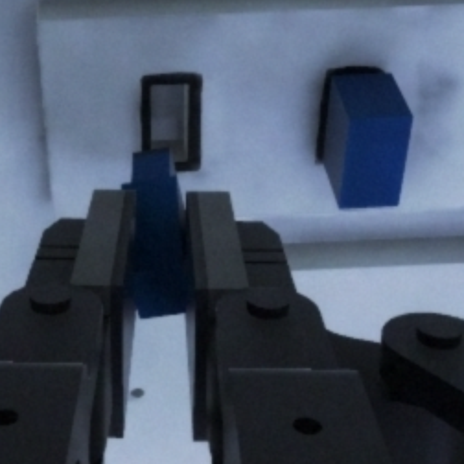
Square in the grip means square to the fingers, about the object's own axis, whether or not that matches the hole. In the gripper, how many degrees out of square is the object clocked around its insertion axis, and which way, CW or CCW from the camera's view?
12° CCW
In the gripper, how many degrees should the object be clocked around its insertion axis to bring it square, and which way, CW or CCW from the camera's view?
12° CW
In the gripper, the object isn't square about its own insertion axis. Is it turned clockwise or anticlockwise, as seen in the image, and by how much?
anticlockwise, 12°
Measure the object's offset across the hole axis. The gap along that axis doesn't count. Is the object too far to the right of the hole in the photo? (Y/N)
N
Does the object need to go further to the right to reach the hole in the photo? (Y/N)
Y
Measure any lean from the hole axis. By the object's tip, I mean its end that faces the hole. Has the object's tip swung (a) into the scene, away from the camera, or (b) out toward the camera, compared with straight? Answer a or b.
a
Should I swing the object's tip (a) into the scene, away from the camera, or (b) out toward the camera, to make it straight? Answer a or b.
b
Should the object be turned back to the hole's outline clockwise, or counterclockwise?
clockwise
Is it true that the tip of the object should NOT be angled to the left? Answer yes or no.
no
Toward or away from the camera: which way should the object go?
Away from the camera
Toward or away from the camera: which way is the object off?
Toward the camera
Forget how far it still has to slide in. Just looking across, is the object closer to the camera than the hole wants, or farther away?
closer
